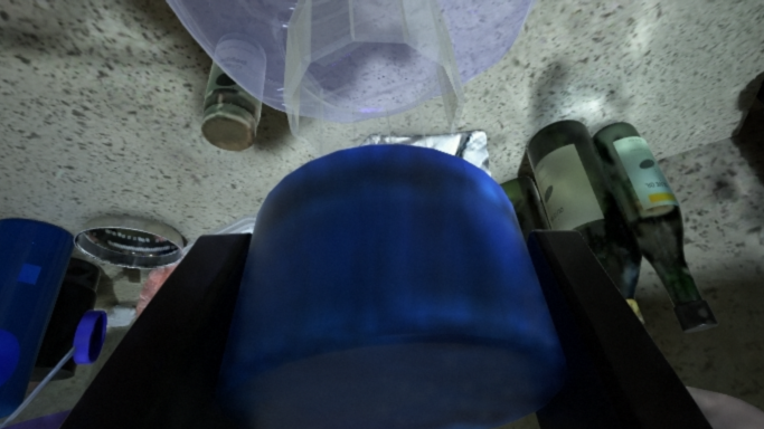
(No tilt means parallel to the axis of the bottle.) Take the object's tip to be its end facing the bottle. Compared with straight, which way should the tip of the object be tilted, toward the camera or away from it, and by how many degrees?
Toward the camera, 10°
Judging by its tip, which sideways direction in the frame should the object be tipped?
Left
